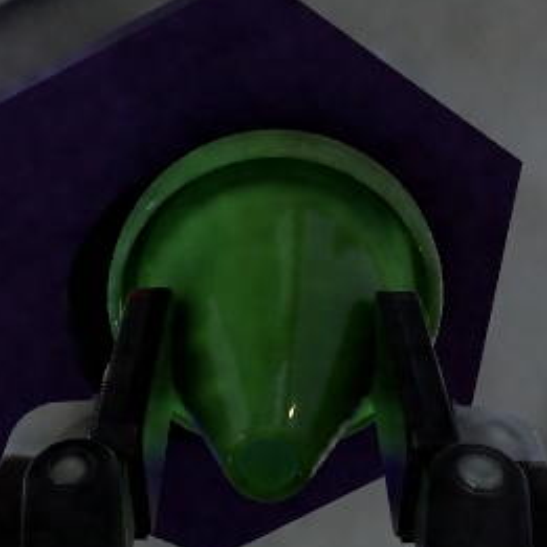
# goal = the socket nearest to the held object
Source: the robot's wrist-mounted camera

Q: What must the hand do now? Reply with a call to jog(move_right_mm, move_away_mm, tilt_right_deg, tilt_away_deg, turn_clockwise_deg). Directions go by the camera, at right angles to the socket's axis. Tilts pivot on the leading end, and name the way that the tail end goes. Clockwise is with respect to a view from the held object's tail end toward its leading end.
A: jog(-10.9, 6.6, 9, 8, 0)
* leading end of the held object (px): [275, 288]
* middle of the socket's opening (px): [231, 310]
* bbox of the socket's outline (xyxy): [64, 152, 388, 445]
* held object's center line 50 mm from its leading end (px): [272, 400]
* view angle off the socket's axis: 28 degrees
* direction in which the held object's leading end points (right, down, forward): [0.04, -0.30, 0.95]
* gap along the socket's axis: 9.5 mm
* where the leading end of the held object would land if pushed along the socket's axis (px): [267, 270]
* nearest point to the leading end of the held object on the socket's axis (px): [237, 329]
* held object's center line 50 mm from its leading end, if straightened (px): [331, 421]
